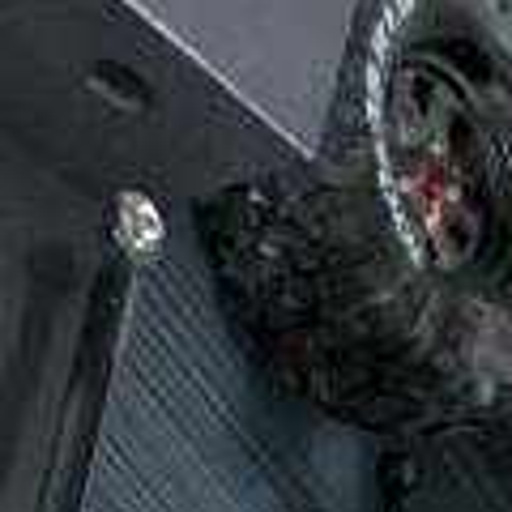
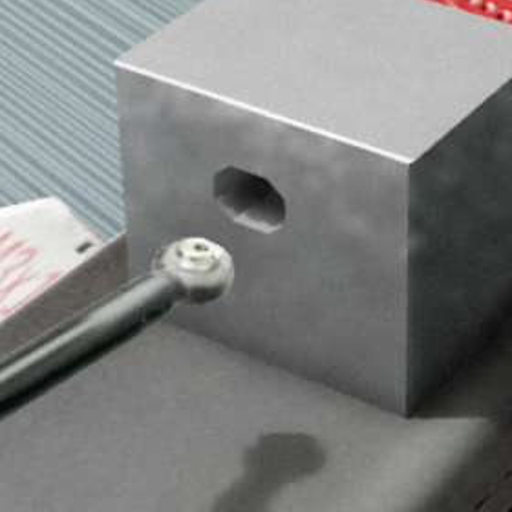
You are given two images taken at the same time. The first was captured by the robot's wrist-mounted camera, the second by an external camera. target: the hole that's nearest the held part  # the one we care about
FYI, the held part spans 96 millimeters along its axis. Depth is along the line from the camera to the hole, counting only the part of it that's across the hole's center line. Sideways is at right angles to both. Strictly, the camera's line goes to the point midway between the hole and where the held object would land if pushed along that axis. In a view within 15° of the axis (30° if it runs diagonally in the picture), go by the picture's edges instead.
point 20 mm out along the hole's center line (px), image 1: [77, 205]
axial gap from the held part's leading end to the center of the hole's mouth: 15.8 mm

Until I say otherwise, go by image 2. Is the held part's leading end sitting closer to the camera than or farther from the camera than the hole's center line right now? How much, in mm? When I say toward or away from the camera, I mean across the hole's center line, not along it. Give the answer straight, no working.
closer, 6.2 mm

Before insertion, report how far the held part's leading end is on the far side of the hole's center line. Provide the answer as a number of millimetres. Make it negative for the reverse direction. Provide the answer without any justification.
-6.2
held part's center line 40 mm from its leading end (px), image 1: [71, 470]

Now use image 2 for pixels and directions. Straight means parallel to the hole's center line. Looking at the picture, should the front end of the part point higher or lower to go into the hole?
higher

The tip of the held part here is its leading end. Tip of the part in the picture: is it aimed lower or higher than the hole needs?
lower
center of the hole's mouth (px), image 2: [249, 199]
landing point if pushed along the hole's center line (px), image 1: [166, 107]

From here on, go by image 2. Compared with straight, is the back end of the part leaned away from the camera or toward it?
Toward the camera

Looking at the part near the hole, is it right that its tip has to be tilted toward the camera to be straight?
Yes
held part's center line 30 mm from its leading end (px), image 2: [59, 355]
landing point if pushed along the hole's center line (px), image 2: [289, 197]
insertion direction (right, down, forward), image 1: [0.29, -0.87, 0.39]
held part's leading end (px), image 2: [216, 257]
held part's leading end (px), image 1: [134, 201]
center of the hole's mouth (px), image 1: [121, 86]
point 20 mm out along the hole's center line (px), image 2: [155, 274]

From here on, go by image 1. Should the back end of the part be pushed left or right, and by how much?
Left, 4°

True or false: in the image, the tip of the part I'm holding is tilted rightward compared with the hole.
False
